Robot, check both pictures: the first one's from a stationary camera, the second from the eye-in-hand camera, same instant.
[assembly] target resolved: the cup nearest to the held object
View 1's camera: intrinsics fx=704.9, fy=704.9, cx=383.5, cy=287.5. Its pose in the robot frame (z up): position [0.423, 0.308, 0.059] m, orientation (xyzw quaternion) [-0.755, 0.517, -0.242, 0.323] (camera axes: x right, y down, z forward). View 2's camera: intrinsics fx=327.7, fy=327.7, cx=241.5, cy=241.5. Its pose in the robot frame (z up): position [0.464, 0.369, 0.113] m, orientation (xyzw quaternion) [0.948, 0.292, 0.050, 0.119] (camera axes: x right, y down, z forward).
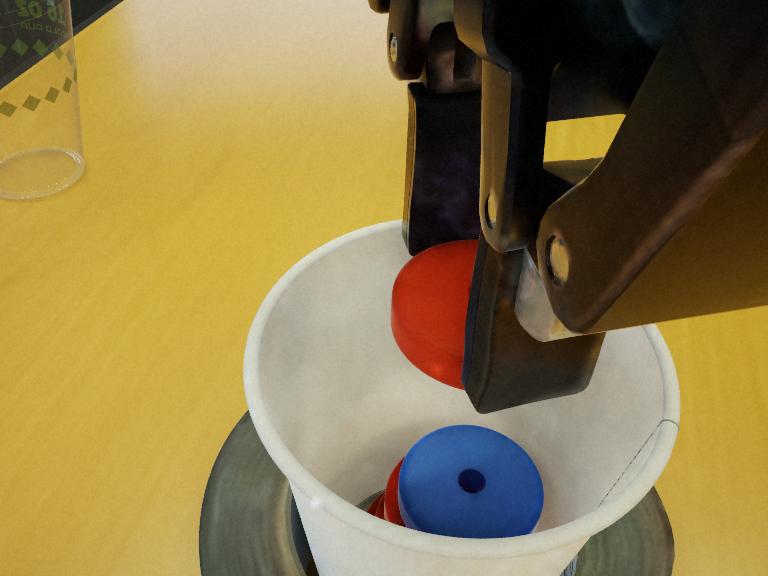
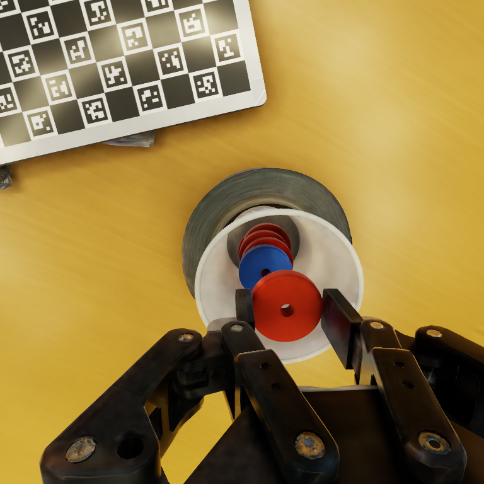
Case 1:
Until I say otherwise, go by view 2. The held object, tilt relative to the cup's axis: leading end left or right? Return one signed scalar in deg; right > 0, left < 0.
-1

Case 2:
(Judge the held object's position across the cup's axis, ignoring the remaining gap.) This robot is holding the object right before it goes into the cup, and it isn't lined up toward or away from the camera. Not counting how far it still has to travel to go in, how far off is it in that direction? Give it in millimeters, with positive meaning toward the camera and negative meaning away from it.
-4.6 mm

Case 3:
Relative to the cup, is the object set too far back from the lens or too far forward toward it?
Too far back from the lens, 4.6 mm.
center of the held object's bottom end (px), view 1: [479, 328]
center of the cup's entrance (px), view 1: [461, 346]
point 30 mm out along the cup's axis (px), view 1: [479, 232]
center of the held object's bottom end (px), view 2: [283, 301]
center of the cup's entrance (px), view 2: [279, 292]
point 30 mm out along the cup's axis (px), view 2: [288, 320]
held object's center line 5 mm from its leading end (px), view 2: [285, 306]
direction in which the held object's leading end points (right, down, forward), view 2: [-0.04, -0.26, 0.96]
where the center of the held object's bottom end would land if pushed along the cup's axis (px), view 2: [283, 299]
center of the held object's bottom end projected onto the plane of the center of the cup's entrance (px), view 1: [477, 336]

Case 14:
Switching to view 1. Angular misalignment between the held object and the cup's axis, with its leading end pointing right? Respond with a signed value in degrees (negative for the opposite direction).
0

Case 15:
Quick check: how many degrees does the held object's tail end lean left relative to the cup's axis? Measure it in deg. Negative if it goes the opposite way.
0
